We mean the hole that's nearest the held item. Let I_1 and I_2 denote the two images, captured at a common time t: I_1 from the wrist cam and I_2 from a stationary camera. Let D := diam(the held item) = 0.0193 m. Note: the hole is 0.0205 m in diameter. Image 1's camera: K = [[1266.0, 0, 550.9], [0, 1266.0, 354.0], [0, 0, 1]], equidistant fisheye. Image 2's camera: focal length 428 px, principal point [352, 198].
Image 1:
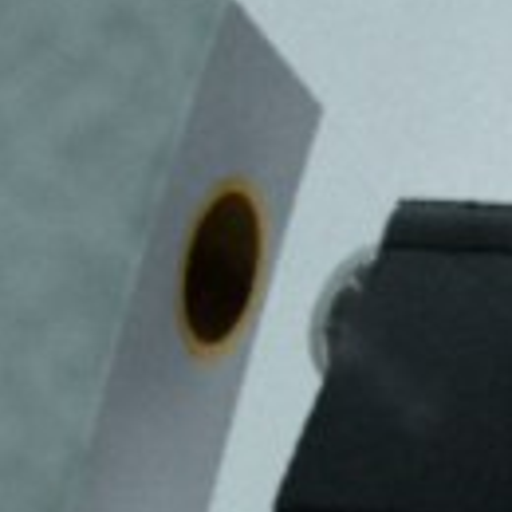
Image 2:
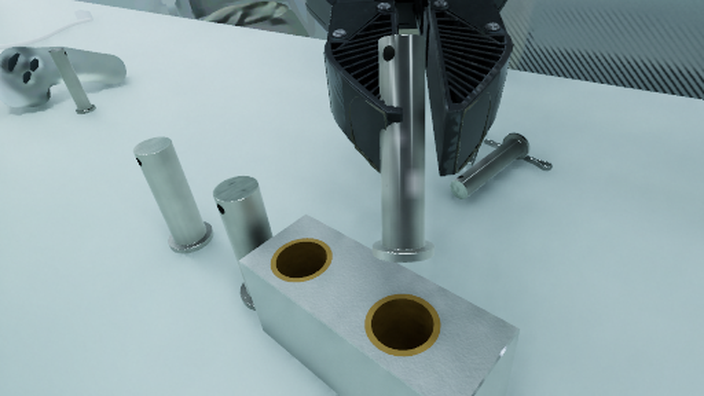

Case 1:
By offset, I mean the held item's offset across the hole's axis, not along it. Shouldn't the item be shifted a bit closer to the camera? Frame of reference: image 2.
Yes
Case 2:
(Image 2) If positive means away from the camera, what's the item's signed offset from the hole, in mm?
+7.4 mm
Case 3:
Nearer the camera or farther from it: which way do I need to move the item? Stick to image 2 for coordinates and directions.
Nearer the camera.
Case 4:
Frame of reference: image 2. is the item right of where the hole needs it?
yes
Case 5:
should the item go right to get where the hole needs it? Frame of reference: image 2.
no
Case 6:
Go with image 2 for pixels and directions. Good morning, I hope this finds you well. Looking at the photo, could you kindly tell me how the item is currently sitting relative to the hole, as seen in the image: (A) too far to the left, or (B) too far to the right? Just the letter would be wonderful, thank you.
B
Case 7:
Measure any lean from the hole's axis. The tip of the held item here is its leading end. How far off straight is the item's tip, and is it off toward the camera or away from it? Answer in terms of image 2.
28°, toward the camera
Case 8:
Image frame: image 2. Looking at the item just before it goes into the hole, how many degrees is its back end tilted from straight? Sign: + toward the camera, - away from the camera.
-28°
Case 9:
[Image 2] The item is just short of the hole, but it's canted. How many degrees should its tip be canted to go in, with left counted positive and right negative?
-2°
